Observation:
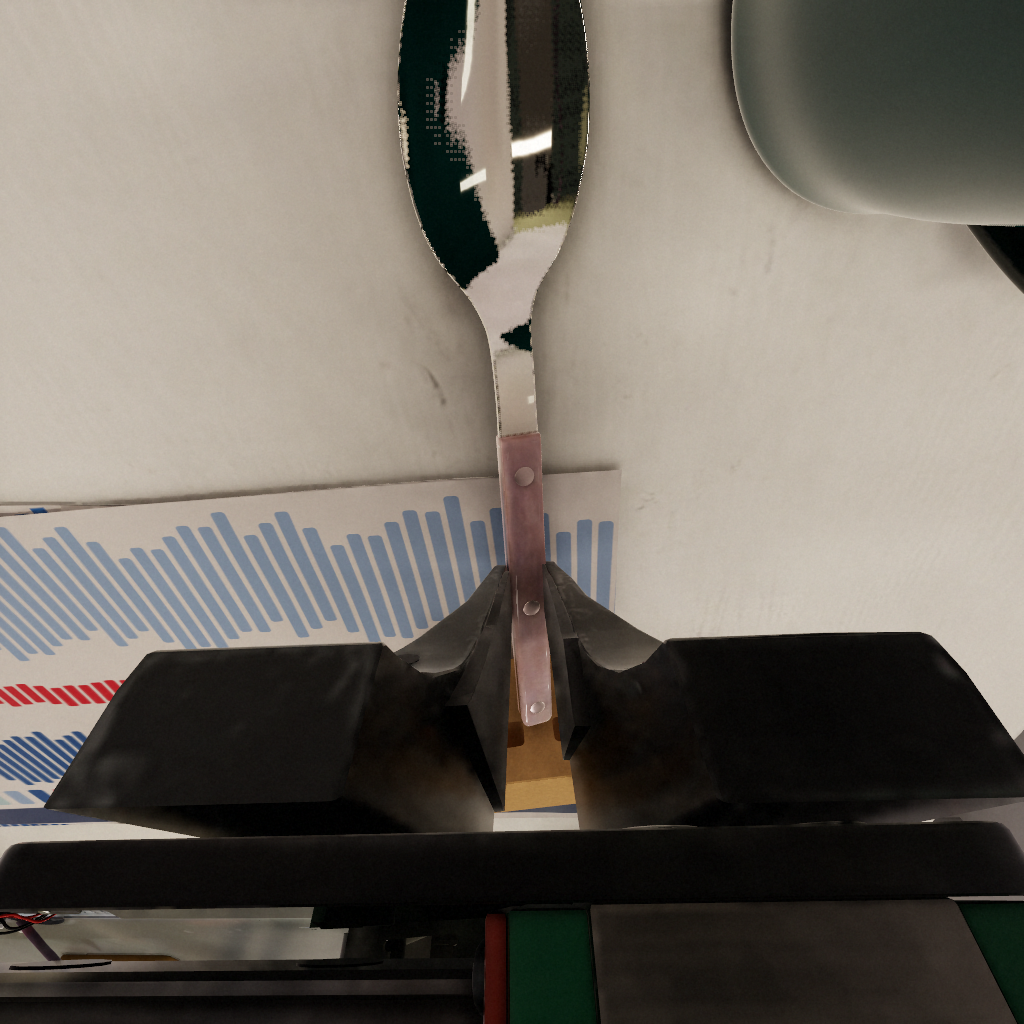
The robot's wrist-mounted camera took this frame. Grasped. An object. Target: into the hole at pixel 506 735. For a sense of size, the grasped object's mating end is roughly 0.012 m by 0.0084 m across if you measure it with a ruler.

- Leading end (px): (535, 719)
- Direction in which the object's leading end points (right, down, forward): [0.07, 0.90, 0.43]
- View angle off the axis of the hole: 29.8 degrees
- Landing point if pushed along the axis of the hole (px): (537, 734)
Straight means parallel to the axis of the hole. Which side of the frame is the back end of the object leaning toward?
Right
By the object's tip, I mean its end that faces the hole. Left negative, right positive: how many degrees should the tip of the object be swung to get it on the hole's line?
2.5°
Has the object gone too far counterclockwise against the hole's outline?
Yes
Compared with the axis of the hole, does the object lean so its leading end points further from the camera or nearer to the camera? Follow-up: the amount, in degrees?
Nearer, 8.4 degrees
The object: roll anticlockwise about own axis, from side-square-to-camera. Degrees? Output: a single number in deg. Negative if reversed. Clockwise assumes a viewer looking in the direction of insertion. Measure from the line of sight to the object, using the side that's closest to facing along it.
15.3
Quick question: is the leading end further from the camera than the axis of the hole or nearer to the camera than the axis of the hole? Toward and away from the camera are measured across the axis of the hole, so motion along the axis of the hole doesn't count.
Nearer
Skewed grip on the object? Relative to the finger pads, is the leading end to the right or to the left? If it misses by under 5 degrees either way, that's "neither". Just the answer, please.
neither
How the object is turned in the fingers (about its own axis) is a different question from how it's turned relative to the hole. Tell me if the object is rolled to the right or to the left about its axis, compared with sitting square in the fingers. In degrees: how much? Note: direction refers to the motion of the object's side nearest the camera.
Right, 16.6 degrees
